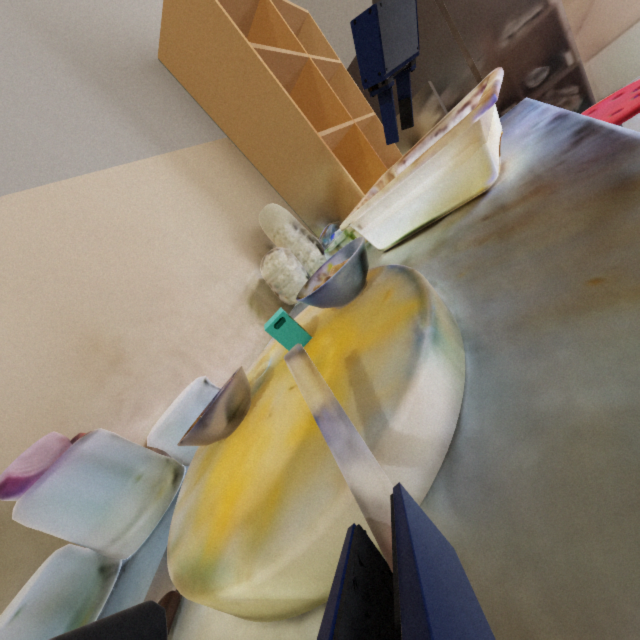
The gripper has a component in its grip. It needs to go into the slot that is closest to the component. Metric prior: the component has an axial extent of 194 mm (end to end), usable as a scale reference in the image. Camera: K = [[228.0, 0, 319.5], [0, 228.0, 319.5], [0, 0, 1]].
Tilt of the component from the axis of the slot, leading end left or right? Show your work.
Leading end at (292, 351)
50 mm back along its center line: (320, 400)
If it were straight, that would be at (304, 379)
The difference has a component of 18.2 px right
At about 1.65 px/mm, that's 18.2 / 1.65 = 11.0 mm
Its back end leans asin(11.0 / 50) = 13° that way, so its leading end points left
Answer: Left
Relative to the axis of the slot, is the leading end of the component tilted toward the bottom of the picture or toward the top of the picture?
Up
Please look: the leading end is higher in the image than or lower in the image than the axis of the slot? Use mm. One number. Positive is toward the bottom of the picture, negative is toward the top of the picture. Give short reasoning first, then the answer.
Leading end at (292, 351), slot at (279, 323)
Gap along the axis ≈ 151.6 mm
Pushed straight in, it lands at (278, 318)
Its miss has a component of 4.6 px toward the top of the picture
Scale that way ≈ 0.69 px/mm
Offset = 4.6 / 0.69 = 6.7 mm
Answer: -6.7
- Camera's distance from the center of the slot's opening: 33.0 cm
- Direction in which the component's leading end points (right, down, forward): [-0.44, -0.50, 0.75]
